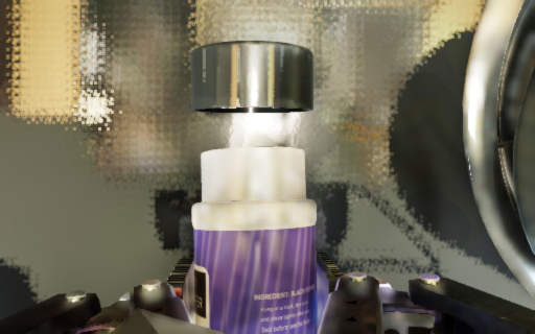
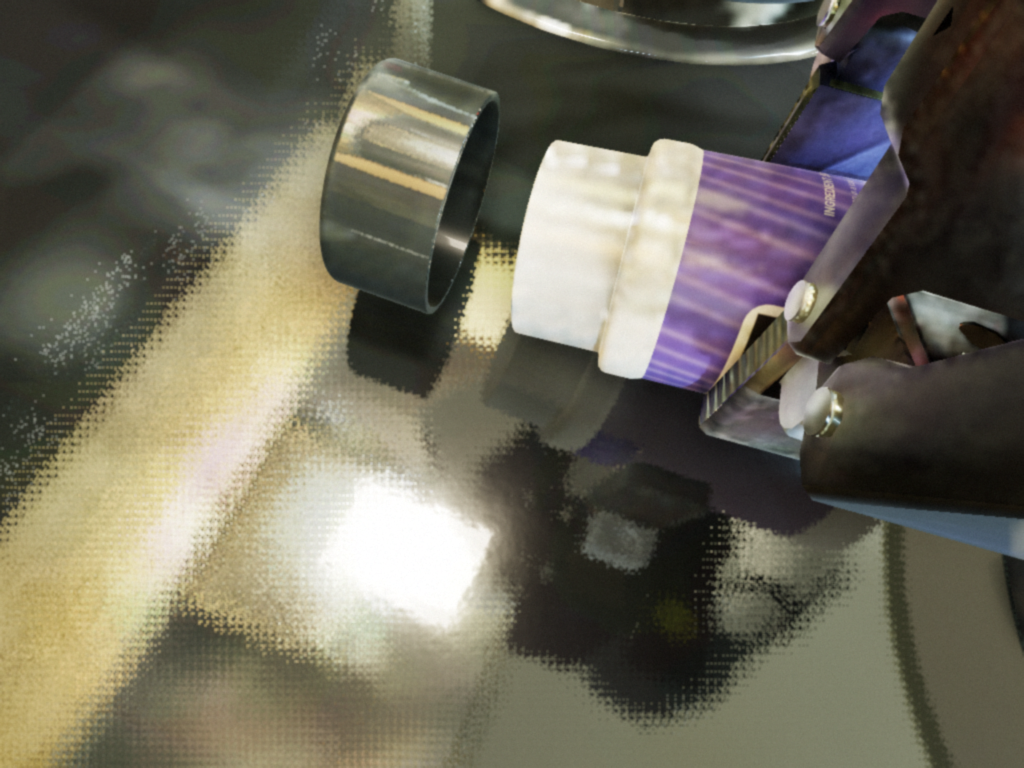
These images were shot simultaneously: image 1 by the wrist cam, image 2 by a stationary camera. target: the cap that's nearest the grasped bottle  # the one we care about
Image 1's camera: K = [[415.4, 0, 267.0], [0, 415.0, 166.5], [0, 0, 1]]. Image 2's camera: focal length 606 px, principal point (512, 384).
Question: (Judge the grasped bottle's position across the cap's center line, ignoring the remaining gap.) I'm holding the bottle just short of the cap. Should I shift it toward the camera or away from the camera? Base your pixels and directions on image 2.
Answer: I should shift it toward the camera.
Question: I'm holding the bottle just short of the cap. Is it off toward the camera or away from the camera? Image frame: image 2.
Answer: It's off away from the camera.
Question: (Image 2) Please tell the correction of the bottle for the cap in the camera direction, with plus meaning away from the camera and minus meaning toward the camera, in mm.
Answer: -1.5 mm
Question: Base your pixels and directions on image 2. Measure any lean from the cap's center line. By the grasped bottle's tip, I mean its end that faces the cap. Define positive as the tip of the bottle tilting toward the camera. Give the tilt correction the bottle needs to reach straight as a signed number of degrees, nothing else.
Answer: 7
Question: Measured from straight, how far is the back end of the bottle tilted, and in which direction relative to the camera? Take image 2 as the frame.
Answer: 7°, toward the camera
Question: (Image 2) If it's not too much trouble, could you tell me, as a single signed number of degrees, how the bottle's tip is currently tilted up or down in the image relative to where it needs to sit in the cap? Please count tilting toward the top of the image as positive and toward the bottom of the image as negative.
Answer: -7°
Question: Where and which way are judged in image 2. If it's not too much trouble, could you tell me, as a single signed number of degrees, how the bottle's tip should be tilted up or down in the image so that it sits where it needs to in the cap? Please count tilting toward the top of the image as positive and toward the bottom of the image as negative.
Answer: +7°
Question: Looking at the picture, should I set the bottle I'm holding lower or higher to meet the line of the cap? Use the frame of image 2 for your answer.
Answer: higher
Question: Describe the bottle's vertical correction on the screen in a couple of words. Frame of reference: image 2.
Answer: Move it up
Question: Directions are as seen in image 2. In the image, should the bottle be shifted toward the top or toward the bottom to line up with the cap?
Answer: Toward the top
